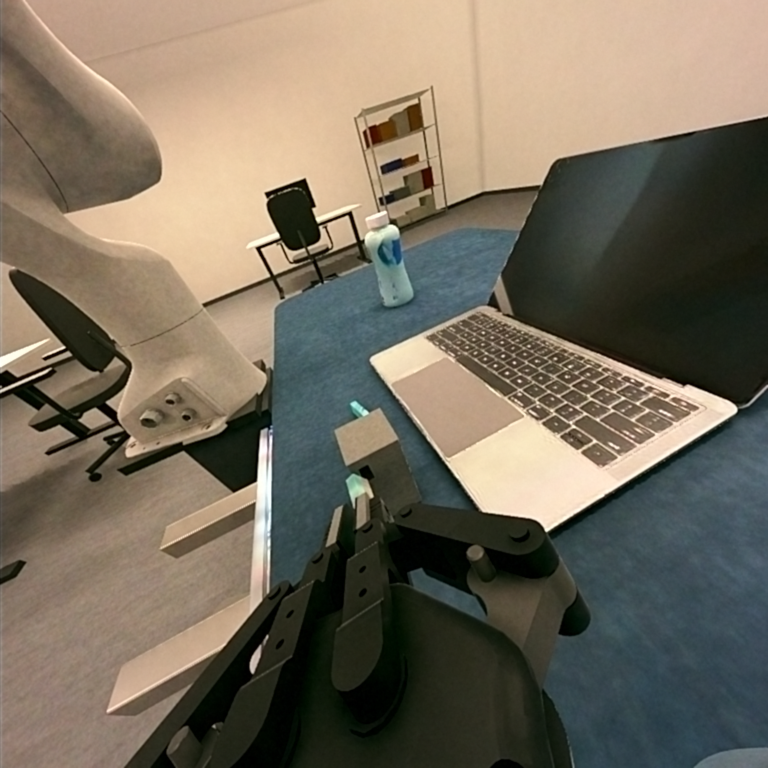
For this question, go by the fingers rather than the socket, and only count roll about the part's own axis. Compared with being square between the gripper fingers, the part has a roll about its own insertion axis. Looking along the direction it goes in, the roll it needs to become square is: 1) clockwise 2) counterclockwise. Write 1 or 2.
1
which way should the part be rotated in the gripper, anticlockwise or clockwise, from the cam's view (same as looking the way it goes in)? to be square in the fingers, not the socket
clockwise
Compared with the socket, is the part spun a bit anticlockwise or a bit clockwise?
anticlockwise
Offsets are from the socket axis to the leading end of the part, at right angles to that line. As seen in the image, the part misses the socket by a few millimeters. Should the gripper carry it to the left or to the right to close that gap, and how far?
To the right, 7 mm
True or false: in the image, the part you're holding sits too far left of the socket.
True
